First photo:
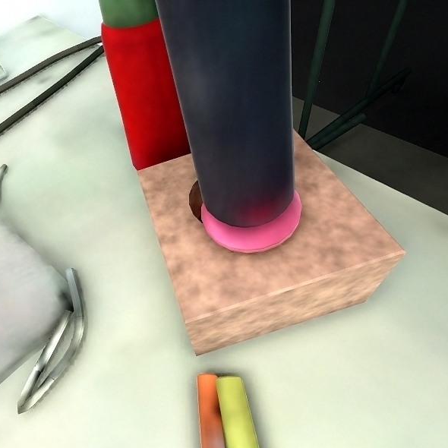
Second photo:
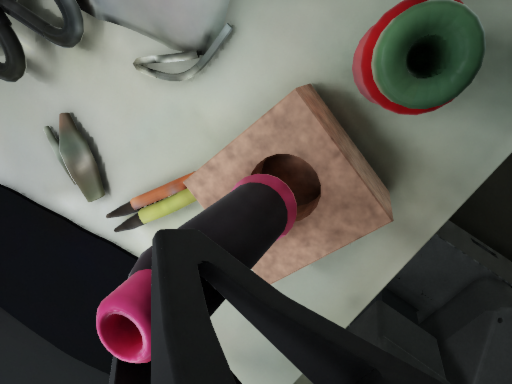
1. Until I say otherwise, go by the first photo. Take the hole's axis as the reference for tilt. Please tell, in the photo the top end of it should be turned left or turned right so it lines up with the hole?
right
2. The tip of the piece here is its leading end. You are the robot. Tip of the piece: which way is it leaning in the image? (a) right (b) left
a
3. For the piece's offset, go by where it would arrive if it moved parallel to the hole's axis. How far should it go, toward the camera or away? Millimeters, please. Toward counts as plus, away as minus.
-13.3 mm
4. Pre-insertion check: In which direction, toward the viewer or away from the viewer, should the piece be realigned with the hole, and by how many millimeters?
Away from the viewer, 13.3 mm
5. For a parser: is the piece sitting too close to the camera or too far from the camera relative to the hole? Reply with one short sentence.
It is too close to the camera.
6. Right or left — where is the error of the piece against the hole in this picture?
Right
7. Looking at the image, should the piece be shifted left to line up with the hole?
Yes
